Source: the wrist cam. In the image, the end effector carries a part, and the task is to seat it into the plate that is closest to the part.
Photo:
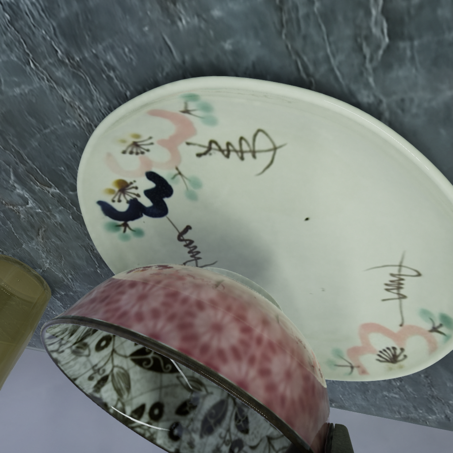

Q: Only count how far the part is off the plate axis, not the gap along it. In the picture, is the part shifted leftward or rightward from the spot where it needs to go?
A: It's shifted leftward.
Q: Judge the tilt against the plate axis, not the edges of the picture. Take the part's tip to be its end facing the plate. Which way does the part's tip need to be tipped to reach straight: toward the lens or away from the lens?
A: Away from the lens, by 4°.
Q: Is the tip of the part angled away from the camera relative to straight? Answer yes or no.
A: no
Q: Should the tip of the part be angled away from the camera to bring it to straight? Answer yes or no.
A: yes
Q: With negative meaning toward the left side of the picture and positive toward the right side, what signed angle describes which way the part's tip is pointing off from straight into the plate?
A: +5°
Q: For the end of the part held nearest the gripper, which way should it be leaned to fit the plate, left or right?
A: right
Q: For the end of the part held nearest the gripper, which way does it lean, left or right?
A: left
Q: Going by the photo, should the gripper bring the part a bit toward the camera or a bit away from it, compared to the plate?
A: A bit away from the camera, 8 mm.
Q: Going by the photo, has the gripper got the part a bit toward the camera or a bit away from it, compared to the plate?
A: A bit toward the camera, 8 mm.
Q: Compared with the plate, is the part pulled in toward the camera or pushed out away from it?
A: Pulled in
